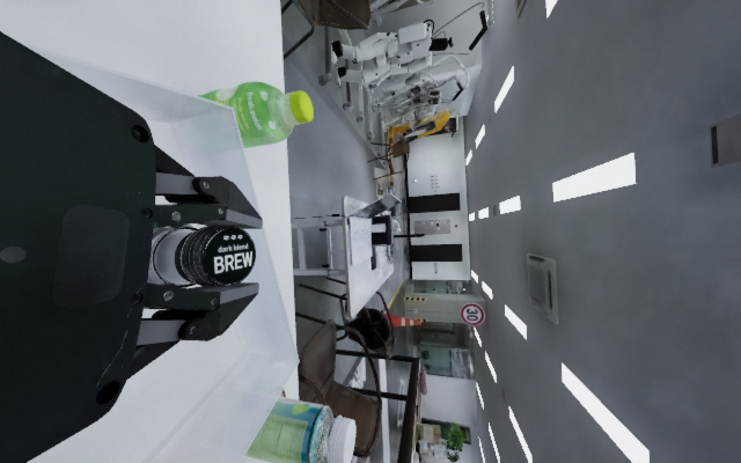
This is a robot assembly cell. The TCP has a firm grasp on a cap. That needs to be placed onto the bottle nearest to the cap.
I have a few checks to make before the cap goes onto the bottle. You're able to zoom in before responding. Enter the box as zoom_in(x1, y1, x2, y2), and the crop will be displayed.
zoom_in(160, 190, 280, 310)
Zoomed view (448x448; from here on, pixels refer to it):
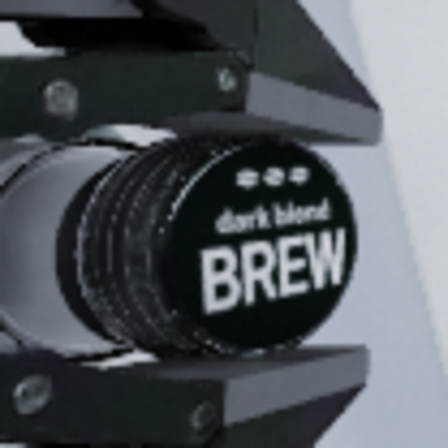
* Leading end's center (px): (195, 244)
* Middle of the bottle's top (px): (163, 248)
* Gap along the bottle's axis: 4.3 mm
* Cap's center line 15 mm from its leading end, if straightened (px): (265, 243)
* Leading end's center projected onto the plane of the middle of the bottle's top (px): (175, 245)
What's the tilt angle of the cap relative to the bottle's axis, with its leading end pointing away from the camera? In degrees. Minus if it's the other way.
3
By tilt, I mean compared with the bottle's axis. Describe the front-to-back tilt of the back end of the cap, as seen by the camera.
Leaning toward the camera
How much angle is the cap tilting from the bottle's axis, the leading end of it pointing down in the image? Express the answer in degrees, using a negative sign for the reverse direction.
-1
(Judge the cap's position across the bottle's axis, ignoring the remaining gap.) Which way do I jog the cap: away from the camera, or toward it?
toward
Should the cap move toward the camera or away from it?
toward
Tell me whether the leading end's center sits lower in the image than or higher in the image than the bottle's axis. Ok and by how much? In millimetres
Higher, 0.5 mm
